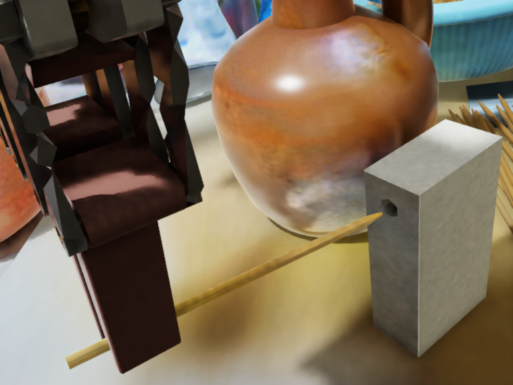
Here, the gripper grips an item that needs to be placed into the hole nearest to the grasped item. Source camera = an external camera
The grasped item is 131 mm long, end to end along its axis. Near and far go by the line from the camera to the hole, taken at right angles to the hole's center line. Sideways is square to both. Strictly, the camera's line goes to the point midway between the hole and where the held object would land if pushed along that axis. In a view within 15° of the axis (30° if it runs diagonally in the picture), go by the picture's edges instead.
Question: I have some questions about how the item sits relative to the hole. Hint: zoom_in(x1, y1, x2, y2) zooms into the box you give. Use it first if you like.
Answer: zoom_in(320, 160, 420, 260)
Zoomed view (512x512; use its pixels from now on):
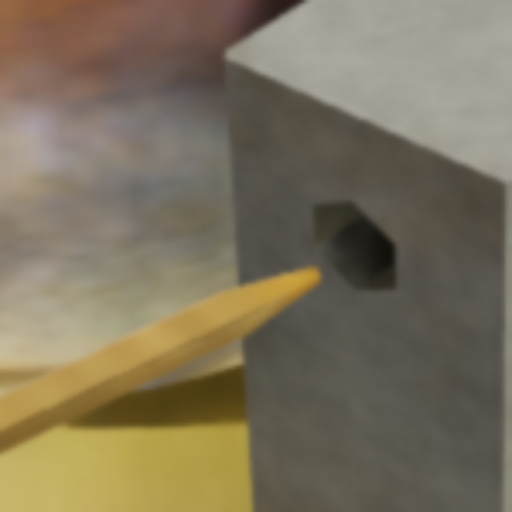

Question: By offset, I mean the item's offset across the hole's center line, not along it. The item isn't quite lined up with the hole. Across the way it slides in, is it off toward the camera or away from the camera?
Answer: toward

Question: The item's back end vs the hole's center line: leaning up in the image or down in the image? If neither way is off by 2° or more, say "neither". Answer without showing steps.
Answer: up

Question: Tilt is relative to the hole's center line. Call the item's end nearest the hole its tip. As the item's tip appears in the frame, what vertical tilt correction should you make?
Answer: Tip tilted up
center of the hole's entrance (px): [354, 246]
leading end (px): [314, 274]
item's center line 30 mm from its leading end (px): [29, 409]
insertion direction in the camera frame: [0.78, -0.45, 0.43]
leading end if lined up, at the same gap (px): [309, 277]
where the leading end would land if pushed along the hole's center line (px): [359, 244]
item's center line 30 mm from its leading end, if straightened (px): [47, 458]
